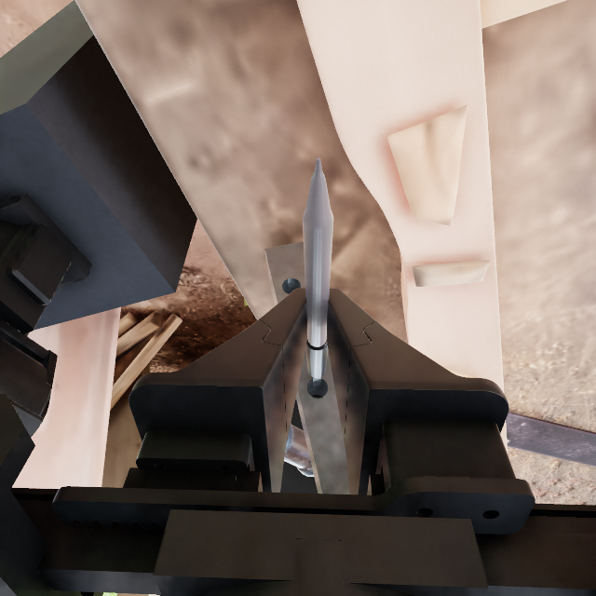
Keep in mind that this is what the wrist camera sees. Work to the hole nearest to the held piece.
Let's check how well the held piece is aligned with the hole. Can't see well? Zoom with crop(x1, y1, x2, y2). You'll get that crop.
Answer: crop(270, 330, 370, 430)
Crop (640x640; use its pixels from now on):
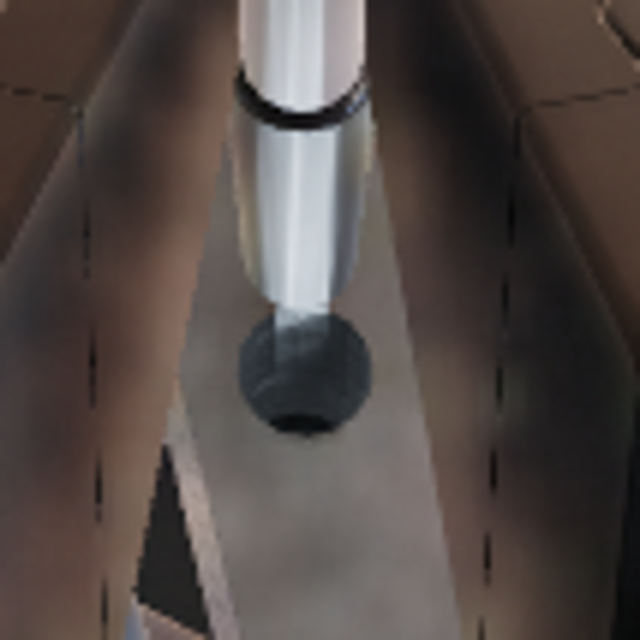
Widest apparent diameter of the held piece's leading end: 113 px
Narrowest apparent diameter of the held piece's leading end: 105 px
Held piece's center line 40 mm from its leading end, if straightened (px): [310, 41]
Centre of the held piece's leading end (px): [300, 261]
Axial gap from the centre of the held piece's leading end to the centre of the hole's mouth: 8.3 mm
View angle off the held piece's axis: 17°
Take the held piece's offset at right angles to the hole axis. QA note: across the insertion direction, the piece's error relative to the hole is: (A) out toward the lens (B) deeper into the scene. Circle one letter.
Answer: B
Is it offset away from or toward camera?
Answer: Away
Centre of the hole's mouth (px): [305, 370]
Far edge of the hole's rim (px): [308, 305]
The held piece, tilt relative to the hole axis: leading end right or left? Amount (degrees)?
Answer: Right, 1°
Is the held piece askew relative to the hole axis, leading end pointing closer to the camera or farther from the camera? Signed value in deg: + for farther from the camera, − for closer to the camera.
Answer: +3
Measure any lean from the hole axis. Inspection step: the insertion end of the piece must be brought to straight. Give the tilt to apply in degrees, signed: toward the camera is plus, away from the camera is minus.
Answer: 3°
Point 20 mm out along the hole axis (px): [310, 280]
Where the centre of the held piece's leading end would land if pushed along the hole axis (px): [298, 298]
